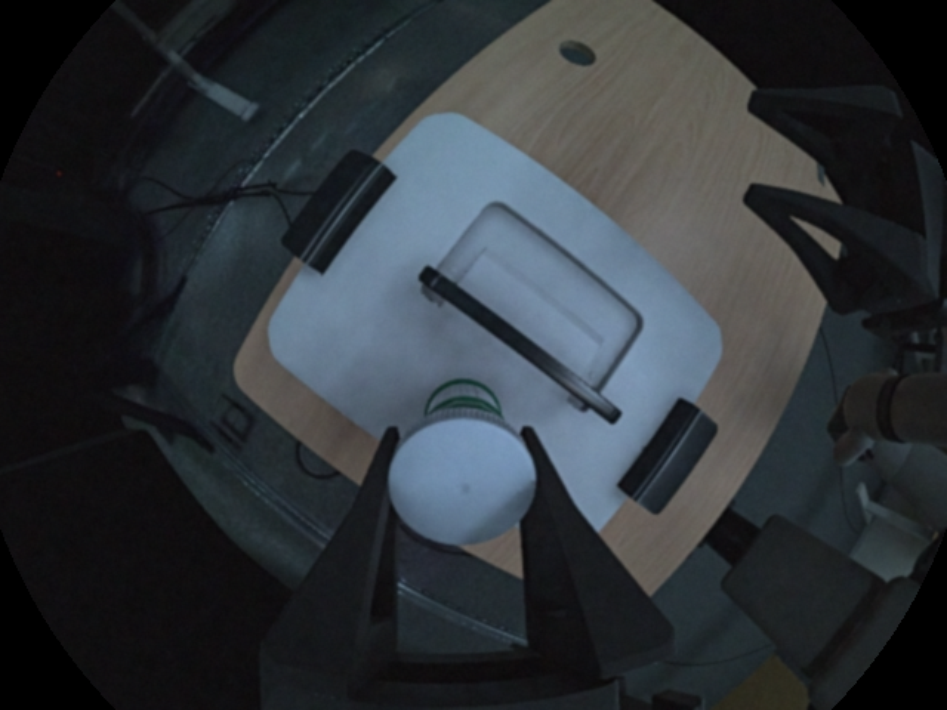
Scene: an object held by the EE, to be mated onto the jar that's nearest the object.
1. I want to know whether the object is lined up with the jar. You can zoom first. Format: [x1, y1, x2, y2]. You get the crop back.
[310, 320, 560, 570]
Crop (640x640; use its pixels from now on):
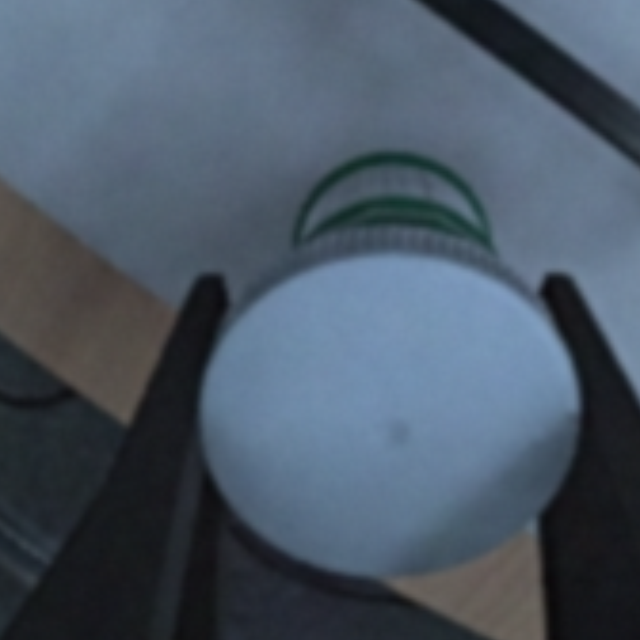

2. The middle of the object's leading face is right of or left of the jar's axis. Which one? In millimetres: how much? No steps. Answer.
left, 1.6 mm

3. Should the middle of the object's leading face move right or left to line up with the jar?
right

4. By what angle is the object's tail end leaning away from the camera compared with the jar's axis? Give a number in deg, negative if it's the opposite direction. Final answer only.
3

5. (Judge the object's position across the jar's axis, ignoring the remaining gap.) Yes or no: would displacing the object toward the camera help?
No

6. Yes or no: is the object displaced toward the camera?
Yes

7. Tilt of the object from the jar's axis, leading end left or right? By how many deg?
left, 1°

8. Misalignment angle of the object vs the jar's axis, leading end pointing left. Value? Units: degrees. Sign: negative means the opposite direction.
1
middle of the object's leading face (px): (388, 394)
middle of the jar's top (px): (397, 332)
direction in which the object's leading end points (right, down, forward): [-0.06, -0.13, 0.99]
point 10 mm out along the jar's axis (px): (399, 357)
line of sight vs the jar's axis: 20°
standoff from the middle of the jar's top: 28.2 mm
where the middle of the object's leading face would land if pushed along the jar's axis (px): (386, 315)
